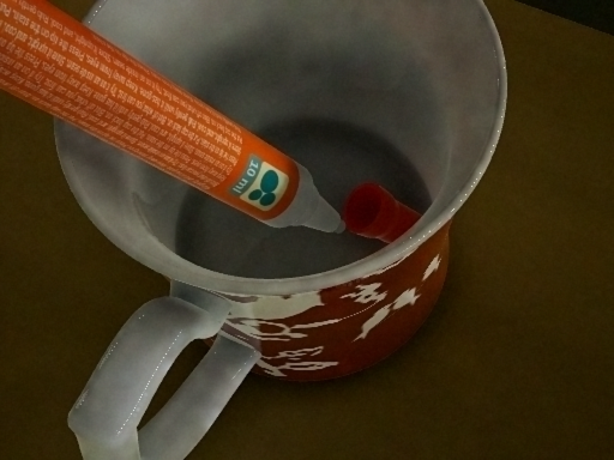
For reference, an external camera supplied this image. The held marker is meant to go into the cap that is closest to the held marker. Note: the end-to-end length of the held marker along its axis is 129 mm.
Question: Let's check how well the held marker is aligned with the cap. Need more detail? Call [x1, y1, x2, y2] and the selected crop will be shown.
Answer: [220, 150, 410, 340]
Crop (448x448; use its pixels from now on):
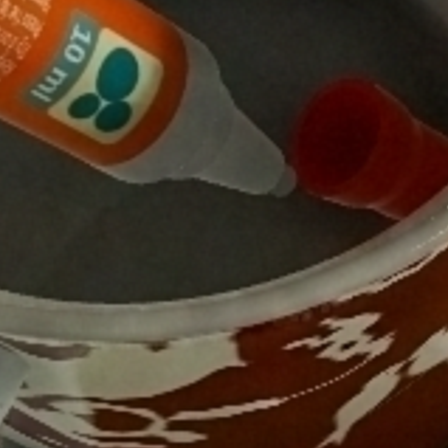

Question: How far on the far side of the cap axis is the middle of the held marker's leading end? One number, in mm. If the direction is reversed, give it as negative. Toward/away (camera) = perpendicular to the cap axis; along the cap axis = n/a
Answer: -4.4

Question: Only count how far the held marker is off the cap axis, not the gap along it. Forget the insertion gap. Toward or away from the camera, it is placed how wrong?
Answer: Too much toward the camera

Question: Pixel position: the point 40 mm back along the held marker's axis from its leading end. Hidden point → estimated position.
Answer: (60, 52)

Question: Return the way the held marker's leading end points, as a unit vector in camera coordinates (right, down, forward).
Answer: [0.58, 0.31, 0.75]

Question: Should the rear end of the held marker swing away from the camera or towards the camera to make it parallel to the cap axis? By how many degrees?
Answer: away, 8°

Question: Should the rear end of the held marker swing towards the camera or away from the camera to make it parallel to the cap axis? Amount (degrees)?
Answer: away, 8°

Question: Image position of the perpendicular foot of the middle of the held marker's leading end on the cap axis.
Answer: (290, 113)

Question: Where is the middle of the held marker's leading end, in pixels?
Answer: (286, 183)

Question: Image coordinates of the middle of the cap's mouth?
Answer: (338, 136)

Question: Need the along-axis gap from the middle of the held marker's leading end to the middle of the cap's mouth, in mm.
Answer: 8.6 mm

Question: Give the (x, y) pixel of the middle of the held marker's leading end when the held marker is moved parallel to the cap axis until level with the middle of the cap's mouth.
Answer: (334, 204)

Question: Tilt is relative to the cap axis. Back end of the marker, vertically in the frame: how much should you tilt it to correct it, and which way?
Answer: 4°, down

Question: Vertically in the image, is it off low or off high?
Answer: Low

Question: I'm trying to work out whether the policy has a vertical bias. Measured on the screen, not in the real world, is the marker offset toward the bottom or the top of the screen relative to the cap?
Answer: Bottom

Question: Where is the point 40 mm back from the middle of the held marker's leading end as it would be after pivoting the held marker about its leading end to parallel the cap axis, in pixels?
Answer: (16, 64)

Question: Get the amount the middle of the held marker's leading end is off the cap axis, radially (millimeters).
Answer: 8.8 mm
